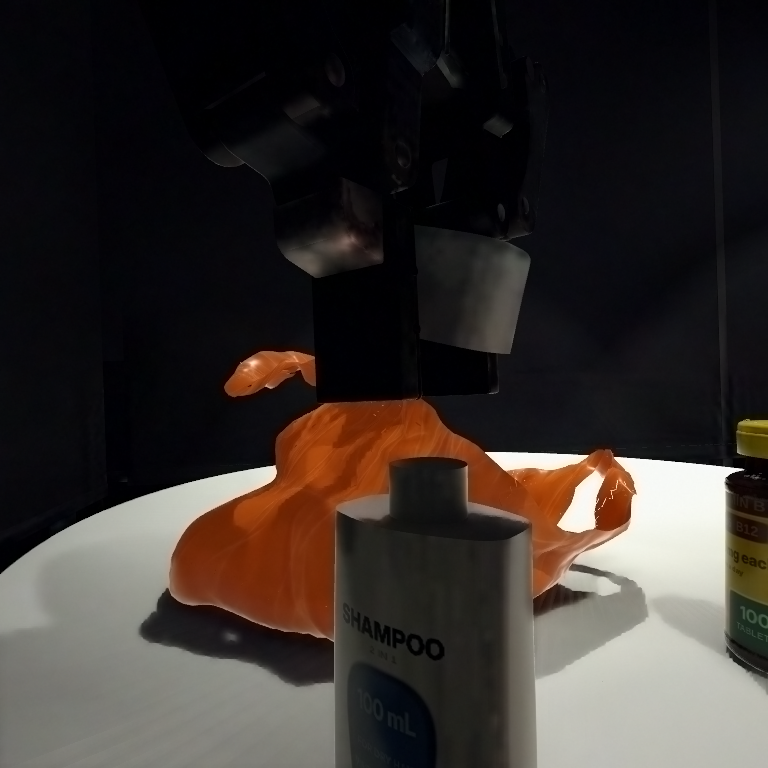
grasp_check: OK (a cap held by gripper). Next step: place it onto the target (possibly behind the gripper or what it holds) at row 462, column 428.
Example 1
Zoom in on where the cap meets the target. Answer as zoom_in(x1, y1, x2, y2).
zoom_in(180, 110, 560, 490)
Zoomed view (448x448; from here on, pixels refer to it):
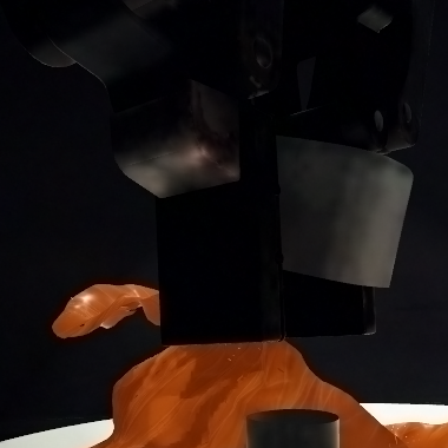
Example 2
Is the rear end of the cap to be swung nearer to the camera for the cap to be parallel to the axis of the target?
No
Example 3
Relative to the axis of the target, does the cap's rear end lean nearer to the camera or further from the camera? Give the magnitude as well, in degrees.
Nearer, 8°
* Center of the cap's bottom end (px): (270, 263)
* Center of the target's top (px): (292, 415)
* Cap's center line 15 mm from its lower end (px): (285, 185)
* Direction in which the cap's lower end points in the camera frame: [-0.18, 0.97, 0.16]
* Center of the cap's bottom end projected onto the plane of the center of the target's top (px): (270, 415)
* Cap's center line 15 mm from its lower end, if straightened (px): (270, 185)
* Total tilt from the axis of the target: 14°
